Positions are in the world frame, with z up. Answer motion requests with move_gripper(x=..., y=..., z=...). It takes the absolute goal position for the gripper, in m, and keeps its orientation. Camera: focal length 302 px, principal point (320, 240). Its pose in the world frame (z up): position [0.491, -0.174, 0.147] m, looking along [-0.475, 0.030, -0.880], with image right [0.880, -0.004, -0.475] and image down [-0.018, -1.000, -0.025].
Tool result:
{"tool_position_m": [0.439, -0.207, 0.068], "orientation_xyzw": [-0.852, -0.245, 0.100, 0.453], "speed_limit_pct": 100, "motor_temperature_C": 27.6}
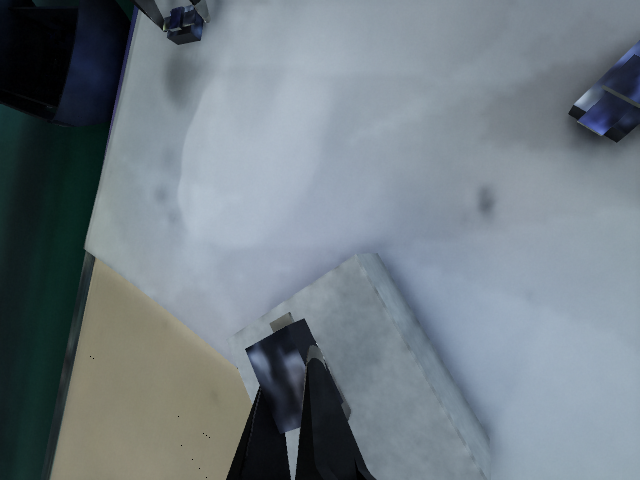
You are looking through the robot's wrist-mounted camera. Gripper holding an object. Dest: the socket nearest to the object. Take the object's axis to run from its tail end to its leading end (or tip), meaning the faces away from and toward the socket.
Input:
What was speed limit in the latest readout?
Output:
100%

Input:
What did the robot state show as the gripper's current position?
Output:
[0.439, -0.207, 0.068]

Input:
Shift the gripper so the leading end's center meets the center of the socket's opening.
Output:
move_gripper(x=0.426, y=-0.230, z=0.037)

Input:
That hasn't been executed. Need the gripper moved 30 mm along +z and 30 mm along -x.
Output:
move_gripper(x=0.409, y=-0.207, z=0.098)
